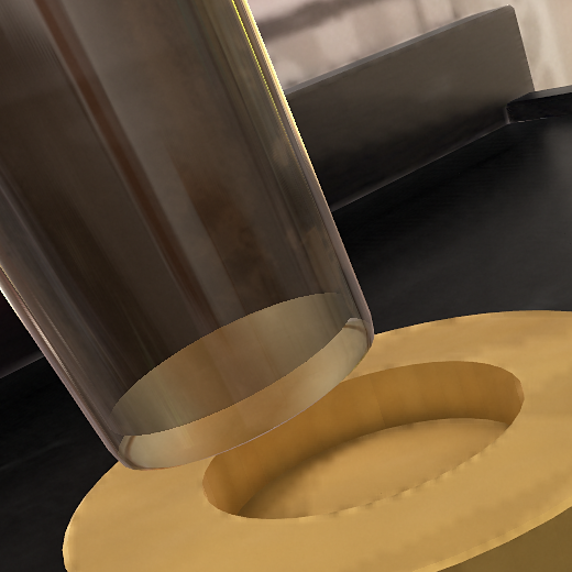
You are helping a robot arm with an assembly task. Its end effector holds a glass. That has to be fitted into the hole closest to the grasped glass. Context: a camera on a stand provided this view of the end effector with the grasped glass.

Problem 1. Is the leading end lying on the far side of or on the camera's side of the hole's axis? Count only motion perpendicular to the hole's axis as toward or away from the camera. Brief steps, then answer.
Leading end at (247, 393), hole at (360, 432)
Gap along the axis ≈ 4.8 mm
Pushed straight in, it lands at (256, 417)
Its miss has a component of 47.9 px away from the camera
Scale that way ≈ 2.02 px/mm
Offset = 47.9 / 2.02 = 23.7 mm
=> far side
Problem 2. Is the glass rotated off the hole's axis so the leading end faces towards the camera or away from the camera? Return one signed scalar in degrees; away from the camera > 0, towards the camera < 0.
0
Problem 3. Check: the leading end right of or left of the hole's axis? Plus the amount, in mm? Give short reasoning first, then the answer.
Leading end at (247, 393), hole at (360, 432)
Gap along the axis ≈ 4.8 mm
Pushed straight in, it lands at (256, 417)
Its miss has a component of 94.0 px left
Scale that way ≈ 5.88 px/mm
Offset = 94.0 / 5.88 = 16.0 mm
=> left, 16.0 mm
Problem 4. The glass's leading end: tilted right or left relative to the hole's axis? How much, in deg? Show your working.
Leading end at (247, 393)
50 mm back along its center line: (113, 138)
If it were straight, that would be at (150, 122)
The difference has a component of 40.6 px left
At about 6.08 px/mm, that's 40.6 / 6.08 = 6.7 mm
Its back end leans asin(6.7 / 50) = 8° that way, so its leading end points right
=> right, 8°
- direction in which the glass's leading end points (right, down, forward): [0.42, 0.85, 0.31]
